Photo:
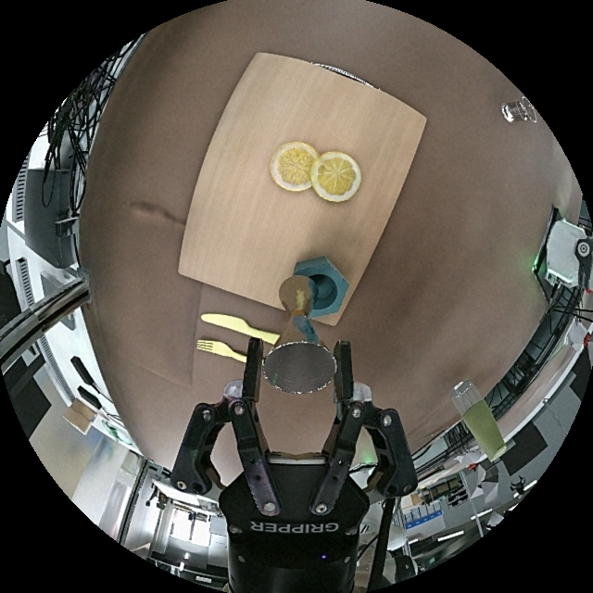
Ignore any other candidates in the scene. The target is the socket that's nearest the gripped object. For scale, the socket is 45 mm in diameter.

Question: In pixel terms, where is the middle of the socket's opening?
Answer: (318, 292)
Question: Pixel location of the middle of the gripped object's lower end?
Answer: (298, 294)
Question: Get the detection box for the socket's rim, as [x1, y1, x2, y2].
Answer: [298, 274, 337, 309]
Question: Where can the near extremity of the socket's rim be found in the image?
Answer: (316, 274)
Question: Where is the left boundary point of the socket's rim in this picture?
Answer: (298, 295)
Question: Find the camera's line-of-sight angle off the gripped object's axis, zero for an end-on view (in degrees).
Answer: 25°
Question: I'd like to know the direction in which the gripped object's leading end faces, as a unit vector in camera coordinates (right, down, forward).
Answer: [0.00, -0.43, 0.90]
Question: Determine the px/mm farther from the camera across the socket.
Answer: 0.8
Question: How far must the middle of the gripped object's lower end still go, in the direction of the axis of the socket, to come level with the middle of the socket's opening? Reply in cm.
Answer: Unclear from this far: about 0 to 1.7 cm. A closer look would settle it.
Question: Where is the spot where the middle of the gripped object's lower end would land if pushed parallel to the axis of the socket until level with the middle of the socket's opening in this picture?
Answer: (298, 290)
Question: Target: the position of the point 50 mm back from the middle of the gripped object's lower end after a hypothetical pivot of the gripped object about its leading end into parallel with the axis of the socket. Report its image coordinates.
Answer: (299, 317)
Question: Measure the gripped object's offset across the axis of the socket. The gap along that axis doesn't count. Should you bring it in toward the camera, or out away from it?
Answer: Out away from it
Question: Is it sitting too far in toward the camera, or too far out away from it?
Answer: Too far in toward the camera
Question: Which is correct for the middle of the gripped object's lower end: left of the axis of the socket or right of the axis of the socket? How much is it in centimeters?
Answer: left, 2.2 cm
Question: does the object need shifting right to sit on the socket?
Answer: yes
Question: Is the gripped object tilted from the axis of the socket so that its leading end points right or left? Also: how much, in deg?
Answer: 0°
